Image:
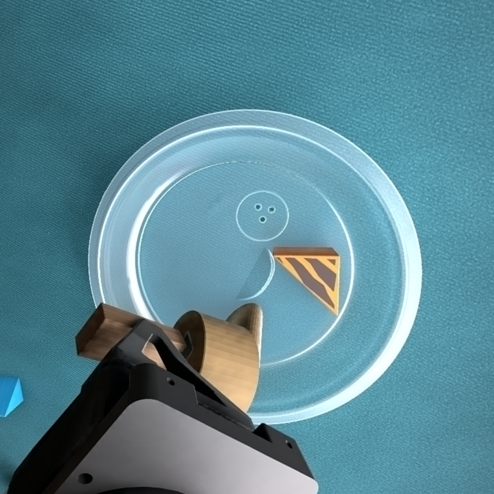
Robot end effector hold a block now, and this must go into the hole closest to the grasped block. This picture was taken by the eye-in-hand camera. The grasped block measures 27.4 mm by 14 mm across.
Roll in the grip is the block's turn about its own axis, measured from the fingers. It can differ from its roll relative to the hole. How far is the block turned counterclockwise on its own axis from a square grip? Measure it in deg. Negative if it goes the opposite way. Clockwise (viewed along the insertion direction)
0
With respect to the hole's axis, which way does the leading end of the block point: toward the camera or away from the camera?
Away
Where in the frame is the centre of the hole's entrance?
(179, 358)
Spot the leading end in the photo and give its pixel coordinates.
(170, 353)
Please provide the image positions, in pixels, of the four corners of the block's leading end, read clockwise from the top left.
(179, 329), (187, 346), (161, 377), (154, 359)
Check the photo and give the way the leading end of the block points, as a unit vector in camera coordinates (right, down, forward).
[0.73, 0.40, 0.54]
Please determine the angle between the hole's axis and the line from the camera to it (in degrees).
66 degrees
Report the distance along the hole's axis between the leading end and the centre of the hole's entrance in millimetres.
6.8 mm
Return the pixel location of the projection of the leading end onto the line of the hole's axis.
(169, 355)
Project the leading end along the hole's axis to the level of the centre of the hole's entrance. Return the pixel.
(179, 355)
